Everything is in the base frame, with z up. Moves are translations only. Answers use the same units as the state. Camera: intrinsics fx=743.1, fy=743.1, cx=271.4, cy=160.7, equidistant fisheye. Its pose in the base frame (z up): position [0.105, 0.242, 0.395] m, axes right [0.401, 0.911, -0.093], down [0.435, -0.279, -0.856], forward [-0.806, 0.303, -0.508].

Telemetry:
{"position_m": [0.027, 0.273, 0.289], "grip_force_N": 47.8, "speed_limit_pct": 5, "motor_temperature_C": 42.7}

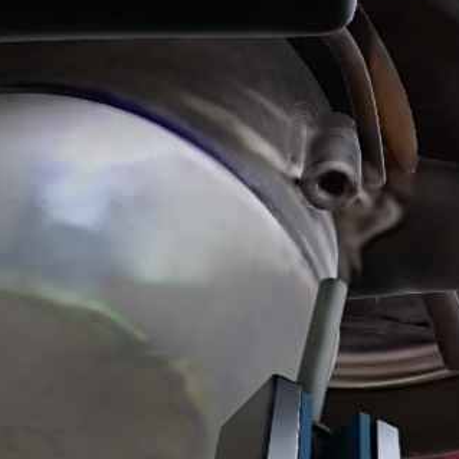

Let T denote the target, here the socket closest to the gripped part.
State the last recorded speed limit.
5%

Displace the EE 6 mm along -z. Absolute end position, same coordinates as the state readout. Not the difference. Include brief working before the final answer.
Now at [0.027, 0.273, 0.289]
Move by [0.000, 0.000, -0.006]
x: 0.027 + 0.000 = 0.027
y: 0.273 + 0.000 = 0.273
z: 0.289 - 0.006 = 0.283
Final answer: [0.027, 0.273, 0.283]
